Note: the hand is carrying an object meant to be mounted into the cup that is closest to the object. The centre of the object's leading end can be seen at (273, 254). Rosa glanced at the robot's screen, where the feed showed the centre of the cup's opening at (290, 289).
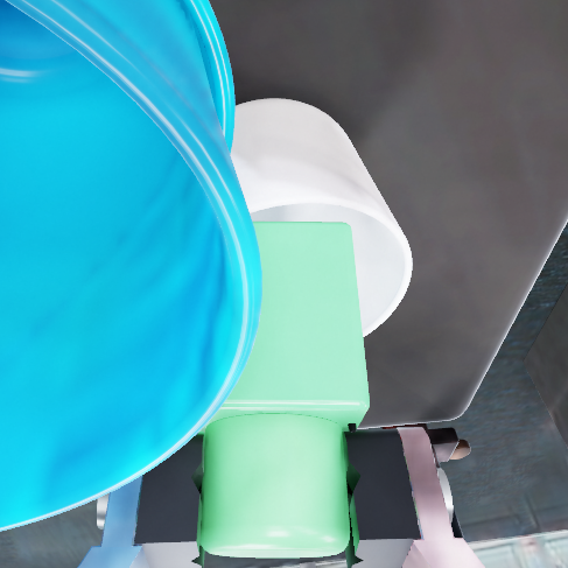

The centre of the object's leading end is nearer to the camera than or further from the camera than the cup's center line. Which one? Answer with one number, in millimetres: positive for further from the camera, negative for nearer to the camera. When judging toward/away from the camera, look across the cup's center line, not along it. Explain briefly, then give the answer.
Leading end at (273, 254), cup at (290, 289)
Gap along the axis ≈ 5.5 mm
Pushed straight in, it lands at (270, 236)
Its miss has a component of 55.5 px nearer to the camera
Scale that way ≈ 2.71 px/mm
Offset = 55.5 / 2.71 = 20.5 mm
Final answer: -20.5
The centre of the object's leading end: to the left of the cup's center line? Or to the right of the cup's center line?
left
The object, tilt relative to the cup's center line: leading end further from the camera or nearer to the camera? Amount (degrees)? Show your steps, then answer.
If it were straight, the object would be seen about 50° from end-on
It's seen about 63° from end-on
Its back end leans 63 - 50 = 13° further from the camera, so its leading end points nearer to the camera
Final answer: 13° nearer
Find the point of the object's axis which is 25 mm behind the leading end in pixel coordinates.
(273, 372)
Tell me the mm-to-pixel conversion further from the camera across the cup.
2.5
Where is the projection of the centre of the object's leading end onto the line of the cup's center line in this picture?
(293, 307)
